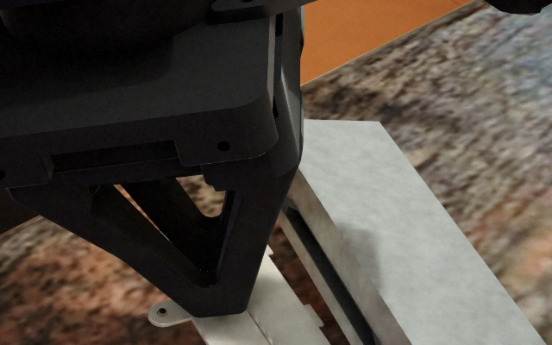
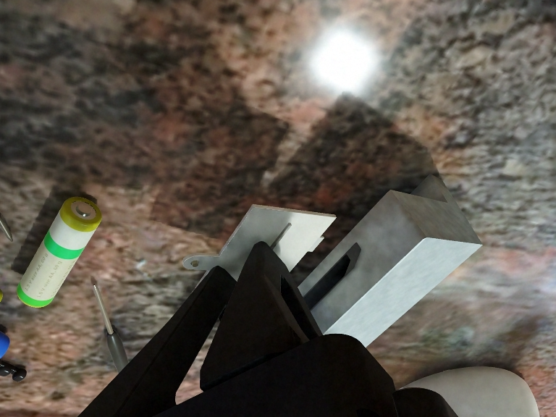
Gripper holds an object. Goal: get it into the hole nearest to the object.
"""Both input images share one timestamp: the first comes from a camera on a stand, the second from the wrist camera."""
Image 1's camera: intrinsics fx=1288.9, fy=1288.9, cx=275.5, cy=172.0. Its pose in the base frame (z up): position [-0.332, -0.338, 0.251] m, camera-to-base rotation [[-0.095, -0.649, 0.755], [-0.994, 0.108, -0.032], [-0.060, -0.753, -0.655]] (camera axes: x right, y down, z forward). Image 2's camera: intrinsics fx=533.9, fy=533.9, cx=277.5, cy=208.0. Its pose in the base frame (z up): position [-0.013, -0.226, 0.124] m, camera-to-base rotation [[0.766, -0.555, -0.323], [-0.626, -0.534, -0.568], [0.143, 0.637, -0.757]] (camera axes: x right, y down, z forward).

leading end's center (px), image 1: (291, 278)
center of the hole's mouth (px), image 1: (330, 275)
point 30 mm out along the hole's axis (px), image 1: (229, 278)
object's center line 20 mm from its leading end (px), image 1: (228, 296)
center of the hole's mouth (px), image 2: (298, 312)
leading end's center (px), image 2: (297, 267)
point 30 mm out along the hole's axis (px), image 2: (235, 315)
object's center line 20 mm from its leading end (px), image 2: (249, 264)
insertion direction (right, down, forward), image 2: [0.71, 0.11, 0.70]
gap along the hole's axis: 3.3 mm
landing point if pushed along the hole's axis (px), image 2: (303, 268)
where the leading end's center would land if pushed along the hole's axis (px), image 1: (301, 278)

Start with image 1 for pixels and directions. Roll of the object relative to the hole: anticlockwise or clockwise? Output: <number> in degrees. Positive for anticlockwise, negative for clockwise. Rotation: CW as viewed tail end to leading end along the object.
-4

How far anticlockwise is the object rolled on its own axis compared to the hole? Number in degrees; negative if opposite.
-4

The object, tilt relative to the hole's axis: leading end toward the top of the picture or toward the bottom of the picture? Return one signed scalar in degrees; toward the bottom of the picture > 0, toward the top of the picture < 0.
-12

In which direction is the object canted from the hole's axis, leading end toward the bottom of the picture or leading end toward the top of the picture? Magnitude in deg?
12 deg up

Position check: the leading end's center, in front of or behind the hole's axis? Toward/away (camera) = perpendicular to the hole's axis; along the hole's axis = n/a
behind

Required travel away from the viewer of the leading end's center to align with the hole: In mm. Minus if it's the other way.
-16.1
